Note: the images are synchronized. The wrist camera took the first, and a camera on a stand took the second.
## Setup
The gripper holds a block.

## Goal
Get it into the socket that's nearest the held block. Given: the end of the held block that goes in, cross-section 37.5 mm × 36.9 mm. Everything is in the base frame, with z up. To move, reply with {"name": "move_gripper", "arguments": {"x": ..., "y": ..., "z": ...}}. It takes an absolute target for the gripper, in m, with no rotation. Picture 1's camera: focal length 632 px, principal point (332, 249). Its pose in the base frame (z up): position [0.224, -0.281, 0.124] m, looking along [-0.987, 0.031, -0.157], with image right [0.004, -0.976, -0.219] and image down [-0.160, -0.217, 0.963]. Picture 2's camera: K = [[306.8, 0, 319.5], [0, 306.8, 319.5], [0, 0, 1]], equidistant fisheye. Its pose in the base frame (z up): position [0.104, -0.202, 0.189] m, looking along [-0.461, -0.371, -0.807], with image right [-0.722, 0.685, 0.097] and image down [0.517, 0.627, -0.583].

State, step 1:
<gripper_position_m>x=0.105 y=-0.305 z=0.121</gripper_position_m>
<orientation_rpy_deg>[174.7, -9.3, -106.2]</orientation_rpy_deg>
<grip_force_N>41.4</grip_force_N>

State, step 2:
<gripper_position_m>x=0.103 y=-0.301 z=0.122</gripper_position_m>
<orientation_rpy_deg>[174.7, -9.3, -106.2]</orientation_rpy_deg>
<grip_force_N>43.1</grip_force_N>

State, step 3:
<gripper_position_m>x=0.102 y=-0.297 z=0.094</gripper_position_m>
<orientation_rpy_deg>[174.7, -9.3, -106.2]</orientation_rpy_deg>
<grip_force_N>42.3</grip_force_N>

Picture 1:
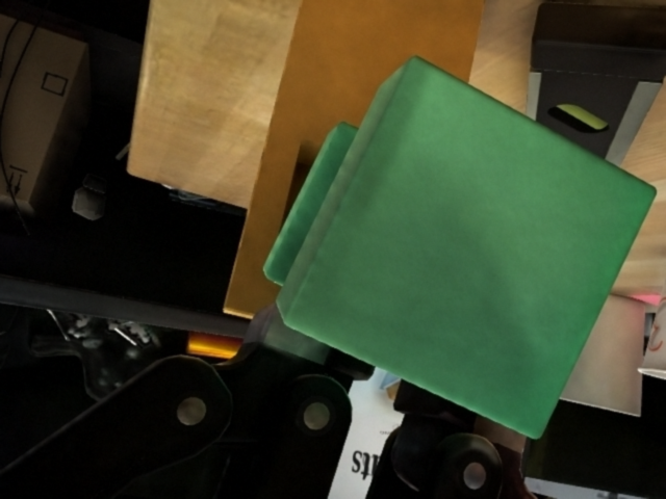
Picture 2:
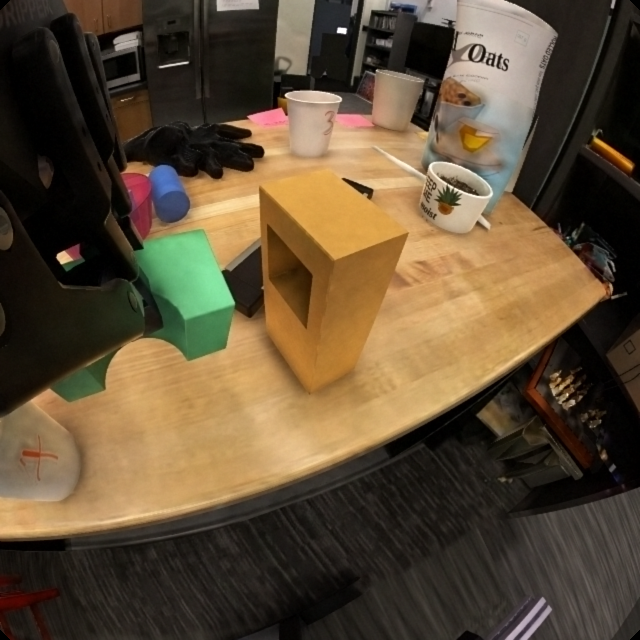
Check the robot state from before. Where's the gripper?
x=0.102 y=-0.297 z=0.094
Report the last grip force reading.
42.3 N
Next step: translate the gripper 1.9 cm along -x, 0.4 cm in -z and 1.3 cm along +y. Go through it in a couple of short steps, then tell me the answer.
Now at x=0.102 y=-0.297 z=0.094
Move by x=-0.019 y=0.013 z=-0.004
x: 0.102 - 0.019 = 0.083
y: -0.297 + 0.013 = -0.284
z: 0.094 - 0.004 = 0.090
Answer: {"name": "move_gripper", "arguments": {"x": 0.083, "y": -0.284, "z": 0.090}}
